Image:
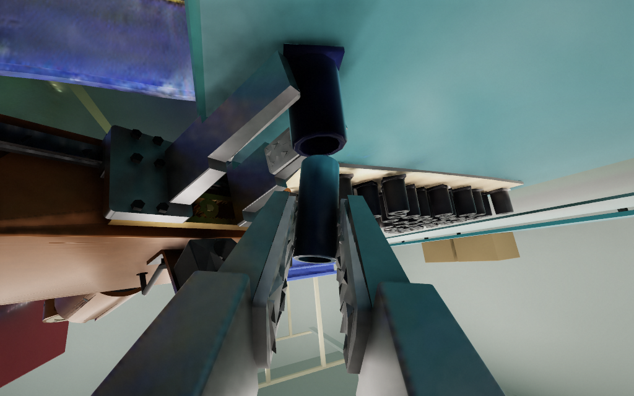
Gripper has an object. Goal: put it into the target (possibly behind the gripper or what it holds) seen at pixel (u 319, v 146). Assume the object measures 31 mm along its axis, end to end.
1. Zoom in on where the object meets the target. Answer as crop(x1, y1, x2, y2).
crop(210, 100, 430, 320)
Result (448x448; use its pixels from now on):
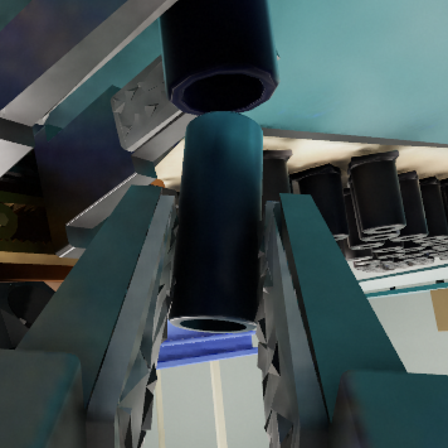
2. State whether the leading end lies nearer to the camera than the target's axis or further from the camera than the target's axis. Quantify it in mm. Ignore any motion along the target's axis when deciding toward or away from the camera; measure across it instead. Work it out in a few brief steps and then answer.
Leading end at (224, 131), target at (223, 94)
Gap along the axis ≈ 7.0 mm
Pushed straight in, it lands at (220, 92)
Its miss has a component of 2.9 px nearer to the camera
Scale that way ≈ 2.7 px/mm
Offset = 2.9 / 2.7 = 1.1 mm
=> Nearer, 1.1 mm
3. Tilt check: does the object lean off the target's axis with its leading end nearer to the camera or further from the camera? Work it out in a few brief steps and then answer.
If it were straight, the object would be seen about 68° from end-on
It's seen about 58° from end-on
Its tail end leans 68 - 58 = 10° nearer to the camera, so its leading end points further from the camera
=> Further
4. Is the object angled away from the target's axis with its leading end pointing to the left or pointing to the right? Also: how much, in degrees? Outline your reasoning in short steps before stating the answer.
Leading end at (224, 131)
30 mm back along its center line: (213, 318)
If it were straight, that would be at (245, 321)
The difference has a component of 30.2 px to the left
At about 7.01 px/mm, that's 30.2 / 7.01 = 4.3 mm
Its tail end leans asin(4.3 / 30) = 8° that way, so its leading end points to the right
=> Right, 8°
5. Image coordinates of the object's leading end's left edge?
(186, 131)
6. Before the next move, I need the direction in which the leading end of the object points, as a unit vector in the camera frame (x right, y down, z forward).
[0.06, -0.91, 0.41]
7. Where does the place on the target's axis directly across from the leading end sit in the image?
(227, 133)
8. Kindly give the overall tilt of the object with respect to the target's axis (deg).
14°
